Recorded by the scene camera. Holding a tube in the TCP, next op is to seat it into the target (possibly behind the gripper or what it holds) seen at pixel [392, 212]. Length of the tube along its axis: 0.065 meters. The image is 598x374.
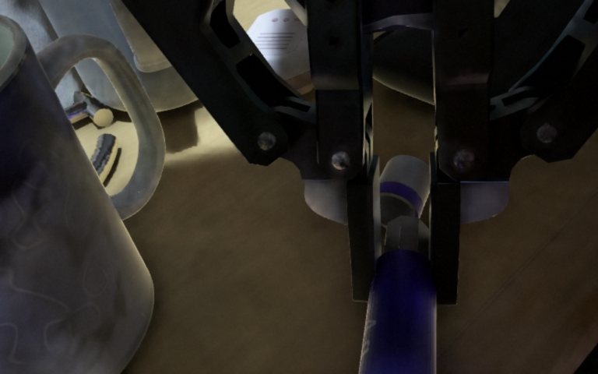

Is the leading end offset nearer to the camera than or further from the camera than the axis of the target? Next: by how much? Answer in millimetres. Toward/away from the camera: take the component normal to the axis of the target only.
6 mm nearer
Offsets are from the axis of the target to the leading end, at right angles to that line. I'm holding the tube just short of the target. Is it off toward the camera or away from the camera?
It's off toward the camera.
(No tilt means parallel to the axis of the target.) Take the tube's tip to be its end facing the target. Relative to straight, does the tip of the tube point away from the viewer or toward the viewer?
away
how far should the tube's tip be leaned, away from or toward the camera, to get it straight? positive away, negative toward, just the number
-12°
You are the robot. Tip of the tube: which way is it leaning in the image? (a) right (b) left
b
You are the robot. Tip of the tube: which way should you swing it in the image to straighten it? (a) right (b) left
a
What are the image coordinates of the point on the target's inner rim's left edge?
[371, 203]
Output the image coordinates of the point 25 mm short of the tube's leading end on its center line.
[402, 290]
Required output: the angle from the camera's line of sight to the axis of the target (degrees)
49
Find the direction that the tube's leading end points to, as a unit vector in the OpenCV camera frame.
[0.20, -0.58, 0.79]
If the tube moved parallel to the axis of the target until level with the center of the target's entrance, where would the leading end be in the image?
[416, 209]
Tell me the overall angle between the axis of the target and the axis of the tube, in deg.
16
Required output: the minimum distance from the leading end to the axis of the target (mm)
9
